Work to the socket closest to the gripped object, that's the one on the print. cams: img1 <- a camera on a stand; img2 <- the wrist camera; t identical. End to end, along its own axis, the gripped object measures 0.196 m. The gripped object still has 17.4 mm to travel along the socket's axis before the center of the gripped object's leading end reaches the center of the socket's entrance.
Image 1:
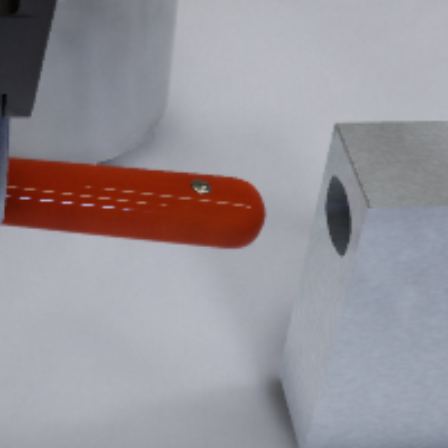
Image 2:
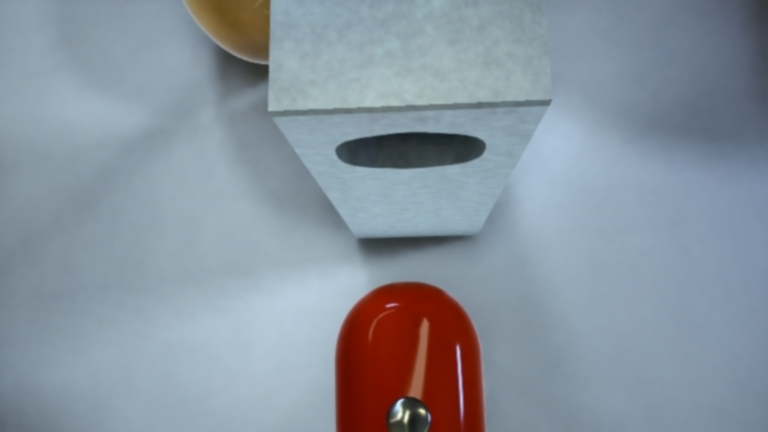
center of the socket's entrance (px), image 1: (337, 215)
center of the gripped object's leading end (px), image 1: (263, 215)
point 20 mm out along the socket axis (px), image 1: (253, 218)
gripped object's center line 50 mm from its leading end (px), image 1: (47, 196)
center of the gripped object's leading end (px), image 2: (405, 283)
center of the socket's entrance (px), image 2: (410, 152)
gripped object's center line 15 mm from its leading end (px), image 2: (409, 406)
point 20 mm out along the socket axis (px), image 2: (414, 303)
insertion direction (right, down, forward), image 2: [-0.02, -0.98, 0.20]
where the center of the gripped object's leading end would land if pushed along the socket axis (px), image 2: (402, 153)
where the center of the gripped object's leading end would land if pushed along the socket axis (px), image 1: (336, 213)
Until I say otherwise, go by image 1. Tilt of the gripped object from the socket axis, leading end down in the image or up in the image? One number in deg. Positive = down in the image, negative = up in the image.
6
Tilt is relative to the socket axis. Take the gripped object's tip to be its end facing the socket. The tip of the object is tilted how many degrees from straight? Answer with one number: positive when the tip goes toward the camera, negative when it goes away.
-6°
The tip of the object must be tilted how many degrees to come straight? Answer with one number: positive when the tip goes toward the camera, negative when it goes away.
+6°
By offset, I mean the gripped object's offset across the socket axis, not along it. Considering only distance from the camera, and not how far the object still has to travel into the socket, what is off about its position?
It is too far from the camera
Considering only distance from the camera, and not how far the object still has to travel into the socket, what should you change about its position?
Move it closer to the camera
